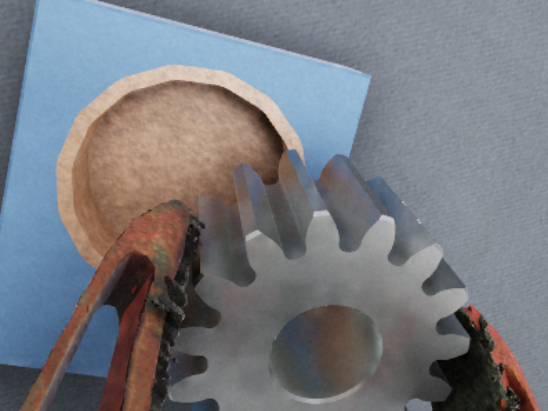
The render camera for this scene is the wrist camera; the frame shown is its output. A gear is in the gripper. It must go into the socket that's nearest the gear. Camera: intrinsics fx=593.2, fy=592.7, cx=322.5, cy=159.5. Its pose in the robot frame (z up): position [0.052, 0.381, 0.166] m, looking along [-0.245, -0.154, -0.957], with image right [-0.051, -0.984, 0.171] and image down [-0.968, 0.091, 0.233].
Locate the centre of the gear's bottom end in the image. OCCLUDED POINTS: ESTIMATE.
(296, 264)

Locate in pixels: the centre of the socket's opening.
(186, 189)

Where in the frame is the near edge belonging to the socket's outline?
(173, 80)

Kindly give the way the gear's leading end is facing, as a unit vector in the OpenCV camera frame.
[-0.20, -0.33, 0.92]

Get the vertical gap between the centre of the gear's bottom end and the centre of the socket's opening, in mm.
20.0 mm

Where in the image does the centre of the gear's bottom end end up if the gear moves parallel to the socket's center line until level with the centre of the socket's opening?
(283, 225)

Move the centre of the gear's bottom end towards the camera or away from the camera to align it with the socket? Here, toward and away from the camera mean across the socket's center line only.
Towards

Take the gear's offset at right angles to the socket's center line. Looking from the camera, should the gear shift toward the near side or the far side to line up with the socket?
Near side

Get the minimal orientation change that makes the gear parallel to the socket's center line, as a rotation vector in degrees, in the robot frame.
[-2, 6, 0]

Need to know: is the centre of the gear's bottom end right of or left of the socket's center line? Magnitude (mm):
Right, 18.5 mm

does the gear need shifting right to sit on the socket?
no

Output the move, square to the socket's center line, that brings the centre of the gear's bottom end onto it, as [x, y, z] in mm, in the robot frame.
[9.6, 18.6, 0.0]

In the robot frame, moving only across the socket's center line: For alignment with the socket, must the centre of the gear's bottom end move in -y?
No

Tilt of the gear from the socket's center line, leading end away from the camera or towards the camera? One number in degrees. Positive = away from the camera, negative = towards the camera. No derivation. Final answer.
-6

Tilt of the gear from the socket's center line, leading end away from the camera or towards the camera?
Towards
